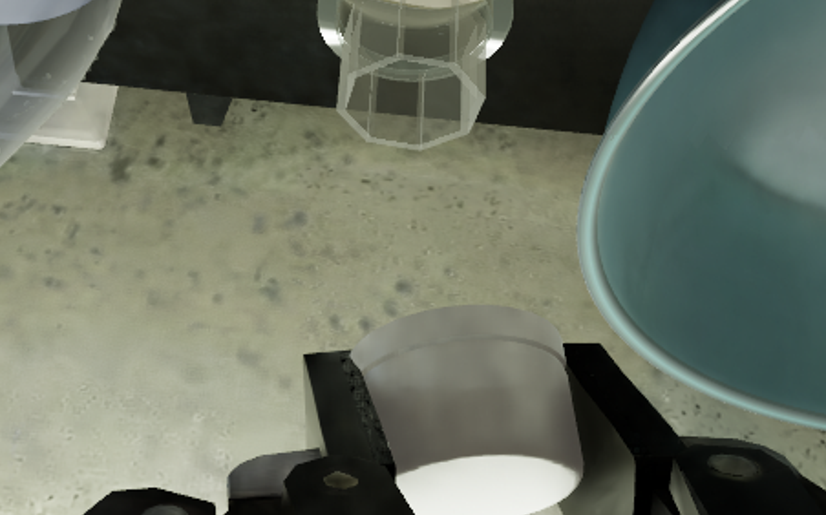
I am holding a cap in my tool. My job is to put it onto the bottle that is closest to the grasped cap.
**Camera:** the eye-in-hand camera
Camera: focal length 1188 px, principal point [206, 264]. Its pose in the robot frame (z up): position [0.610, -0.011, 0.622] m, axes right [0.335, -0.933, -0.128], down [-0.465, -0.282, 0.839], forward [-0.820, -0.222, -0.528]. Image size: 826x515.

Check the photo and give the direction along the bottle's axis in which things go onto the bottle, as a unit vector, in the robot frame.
[0.00, 0.00, -1.00]
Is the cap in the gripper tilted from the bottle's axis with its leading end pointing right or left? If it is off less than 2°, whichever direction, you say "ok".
left
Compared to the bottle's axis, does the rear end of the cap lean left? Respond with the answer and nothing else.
no
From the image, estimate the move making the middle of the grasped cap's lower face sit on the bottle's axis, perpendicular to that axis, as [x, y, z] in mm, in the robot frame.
[-5.5, 5.8, 0.0]
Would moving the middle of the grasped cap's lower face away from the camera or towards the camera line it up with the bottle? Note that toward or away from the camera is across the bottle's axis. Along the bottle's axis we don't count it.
away
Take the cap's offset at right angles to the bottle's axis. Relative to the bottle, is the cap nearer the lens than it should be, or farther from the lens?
Nearer
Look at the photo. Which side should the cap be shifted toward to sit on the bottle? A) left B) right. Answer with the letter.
A
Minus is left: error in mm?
7.7 mm
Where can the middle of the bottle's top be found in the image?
[409, 104]
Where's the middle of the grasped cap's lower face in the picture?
[453, 355]
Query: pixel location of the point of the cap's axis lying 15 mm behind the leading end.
[468, 457]
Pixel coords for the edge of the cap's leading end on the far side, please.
[449, 399]
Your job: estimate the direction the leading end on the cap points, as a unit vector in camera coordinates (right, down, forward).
[-0.03, -0.85, 0.52]
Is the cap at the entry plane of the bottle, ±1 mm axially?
no
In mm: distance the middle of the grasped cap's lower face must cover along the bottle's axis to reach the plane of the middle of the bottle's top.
47.0 mm
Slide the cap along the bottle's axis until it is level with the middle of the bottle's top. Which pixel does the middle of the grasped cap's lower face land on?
[458, 95]
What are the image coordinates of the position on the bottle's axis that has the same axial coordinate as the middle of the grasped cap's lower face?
[396, 360]
